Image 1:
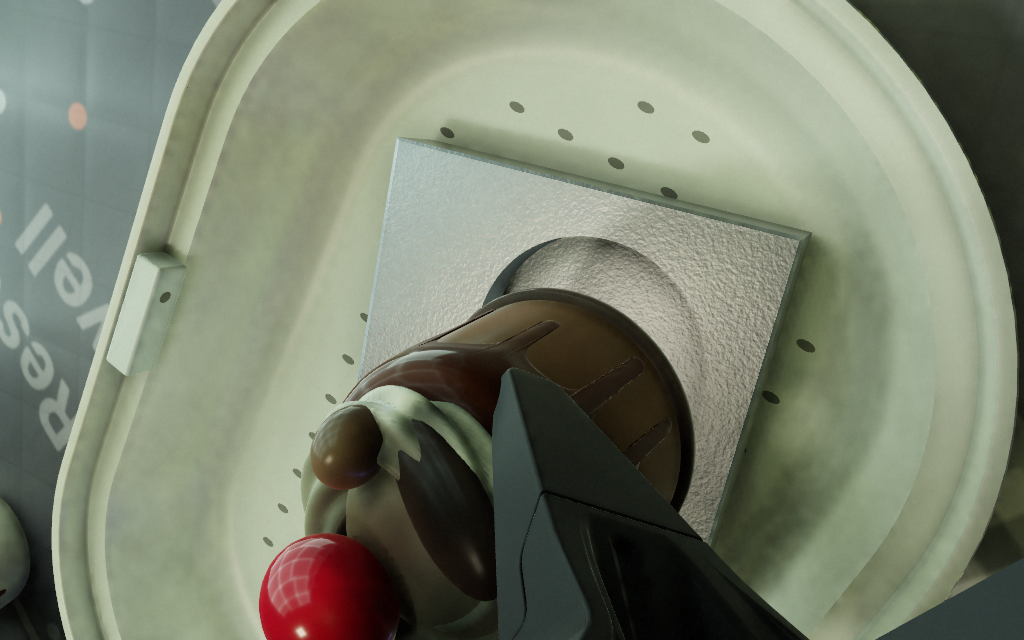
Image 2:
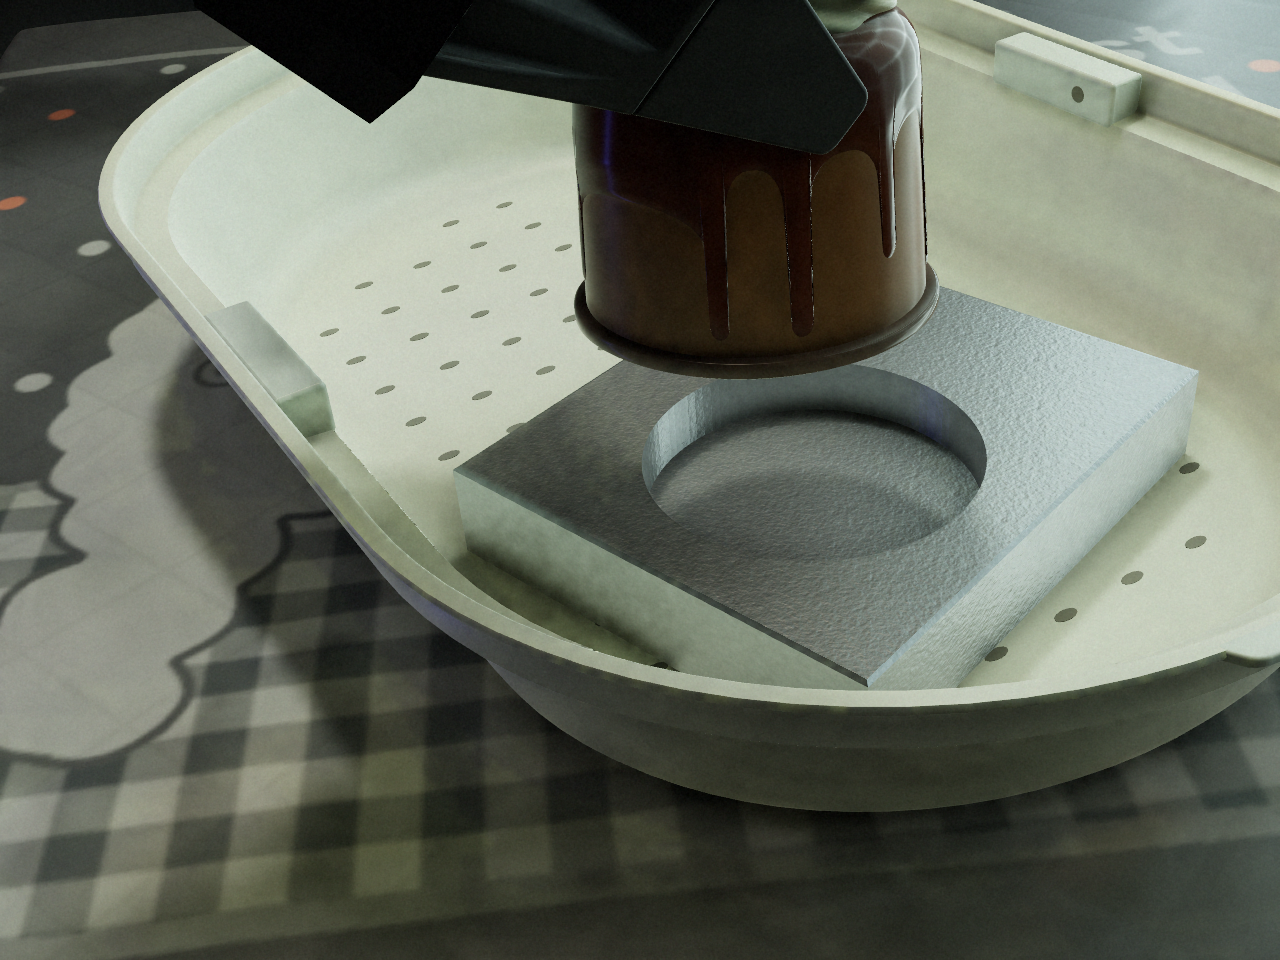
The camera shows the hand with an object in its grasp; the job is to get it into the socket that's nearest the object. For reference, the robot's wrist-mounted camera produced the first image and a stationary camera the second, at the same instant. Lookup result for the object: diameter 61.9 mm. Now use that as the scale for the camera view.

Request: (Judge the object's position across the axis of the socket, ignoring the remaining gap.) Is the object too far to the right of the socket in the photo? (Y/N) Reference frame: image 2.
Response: N

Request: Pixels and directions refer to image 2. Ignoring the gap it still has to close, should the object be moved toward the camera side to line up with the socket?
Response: No

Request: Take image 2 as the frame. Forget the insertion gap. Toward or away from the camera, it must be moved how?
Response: Away from the camera

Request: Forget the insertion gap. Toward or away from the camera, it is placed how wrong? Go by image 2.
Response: Too much toward the camera

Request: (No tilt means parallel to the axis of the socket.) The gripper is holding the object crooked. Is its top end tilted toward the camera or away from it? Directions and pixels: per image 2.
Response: away

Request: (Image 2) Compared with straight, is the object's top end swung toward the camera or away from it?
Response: The top end is swung away from the camera.
